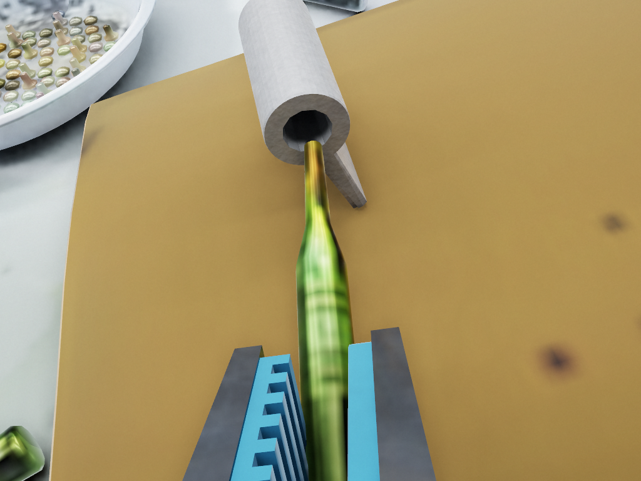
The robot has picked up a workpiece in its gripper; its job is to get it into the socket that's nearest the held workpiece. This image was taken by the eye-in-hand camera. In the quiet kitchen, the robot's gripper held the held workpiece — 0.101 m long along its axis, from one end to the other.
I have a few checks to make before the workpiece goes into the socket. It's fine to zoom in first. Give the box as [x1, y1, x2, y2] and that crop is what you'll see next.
[180, 50, 420, 290]
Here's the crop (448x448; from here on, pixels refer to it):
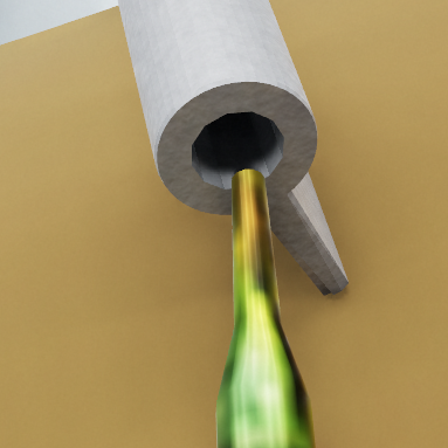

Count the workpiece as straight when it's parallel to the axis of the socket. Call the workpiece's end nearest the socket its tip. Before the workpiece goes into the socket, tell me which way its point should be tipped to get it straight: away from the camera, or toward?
Away

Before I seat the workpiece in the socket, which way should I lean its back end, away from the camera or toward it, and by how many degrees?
Toward the camera, by 7 degrees.

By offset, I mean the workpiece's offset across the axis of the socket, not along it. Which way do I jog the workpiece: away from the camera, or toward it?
toward

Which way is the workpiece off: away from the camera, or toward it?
away

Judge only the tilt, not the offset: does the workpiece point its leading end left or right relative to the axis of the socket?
right

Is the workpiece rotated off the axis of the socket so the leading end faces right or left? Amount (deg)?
right, 10 deg
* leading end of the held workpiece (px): [248, 180]
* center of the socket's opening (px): [237, 151]
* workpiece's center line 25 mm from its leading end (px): [263, 407]
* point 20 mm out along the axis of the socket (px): [282, 296]
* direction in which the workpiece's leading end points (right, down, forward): [-0.06, -0.83, 0.56]
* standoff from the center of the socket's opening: 3 mm
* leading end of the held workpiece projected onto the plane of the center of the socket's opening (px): [242, 164]
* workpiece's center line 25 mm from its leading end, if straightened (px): [308, 373]
